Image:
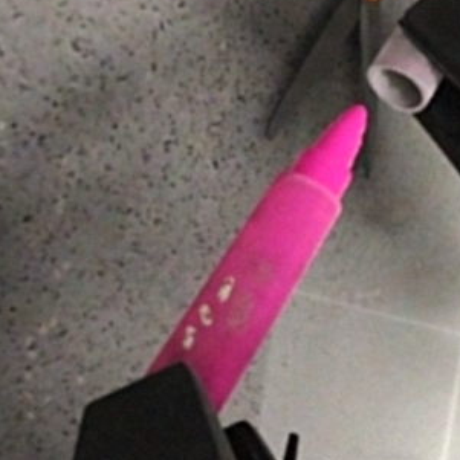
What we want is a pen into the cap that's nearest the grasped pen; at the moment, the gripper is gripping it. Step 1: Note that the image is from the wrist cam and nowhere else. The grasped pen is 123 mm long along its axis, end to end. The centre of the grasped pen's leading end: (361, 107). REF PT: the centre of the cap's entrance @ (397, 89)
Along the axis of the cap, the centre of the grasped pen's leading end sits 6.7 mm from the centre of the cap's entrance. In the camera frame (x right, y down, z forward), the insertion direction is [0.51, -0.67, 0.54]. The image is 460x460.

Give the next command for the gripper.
Swing the pen's tail end 2° left, pivoting on its leading end. Move the pen 5 mm right and 4 mm to the near side. Then slide it straight in.
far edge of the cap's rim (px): (389, 101)
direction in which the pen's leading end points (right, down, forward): [0.47, -0.68, 0.57]
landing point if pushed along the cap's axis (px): (375, 86)
